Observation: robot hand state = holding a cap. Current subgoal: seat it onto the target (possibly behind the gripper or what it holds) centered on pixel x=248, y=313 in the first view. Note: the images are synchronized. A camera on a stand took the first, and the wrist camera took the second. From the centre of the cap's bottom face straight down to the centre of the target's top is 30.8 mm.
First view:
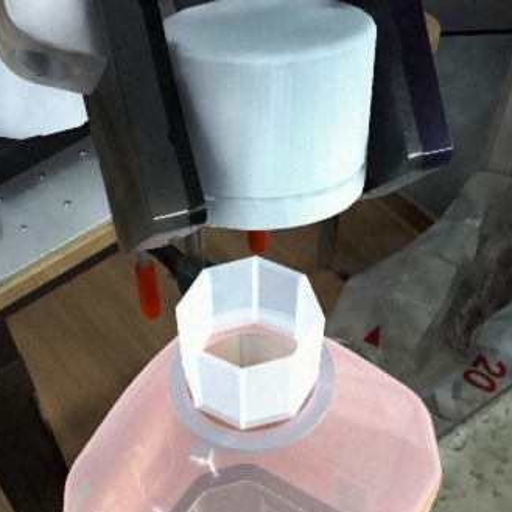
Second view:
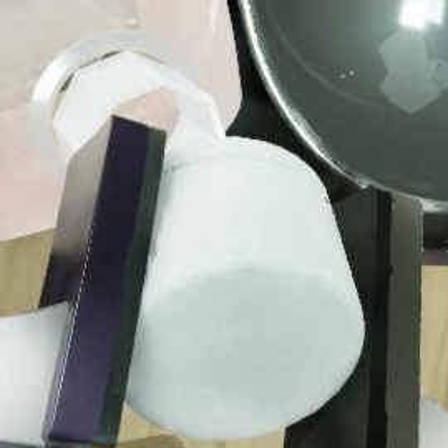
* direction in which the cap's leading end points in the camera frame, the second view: [-0.15, -0.46, 0.87]
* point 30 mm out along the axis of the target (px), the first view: (247, 194)
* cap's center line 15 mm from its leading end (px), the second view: (232, 308)
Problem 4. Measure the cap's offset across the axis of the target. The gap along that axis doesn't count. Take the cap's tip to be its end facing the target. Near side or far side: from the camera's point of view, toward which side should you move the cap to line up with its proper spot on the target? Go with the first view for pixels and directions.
Near side
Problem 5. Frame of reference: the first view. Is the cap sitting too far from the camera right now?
Yes
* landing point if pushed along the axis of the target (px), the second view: (147, 155)
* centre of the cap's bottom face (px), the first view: (256, 182)
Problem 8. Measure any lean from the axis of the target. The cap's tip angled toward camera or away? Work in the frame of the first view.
toward
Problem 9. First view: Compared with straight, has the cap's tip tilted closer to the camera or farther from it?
Closer to the camera.
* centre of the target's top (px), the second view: (158, 152)
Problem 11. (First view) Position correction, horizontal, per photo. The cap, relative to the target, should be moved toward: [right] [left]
Left
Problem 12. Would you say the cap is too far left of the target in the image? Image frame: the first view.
No
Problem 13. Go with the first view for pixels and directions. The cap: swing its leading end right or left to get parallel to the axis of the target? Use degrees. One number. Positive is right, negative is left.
+1.2
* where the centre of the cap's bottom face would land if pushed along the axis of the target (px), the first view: (255, 306)
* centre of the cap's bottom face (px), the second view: (218, 230)
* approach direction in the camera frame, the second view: [-0.42, -0.23, 0.88]
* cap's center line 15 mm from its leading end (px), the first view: (258, 83)
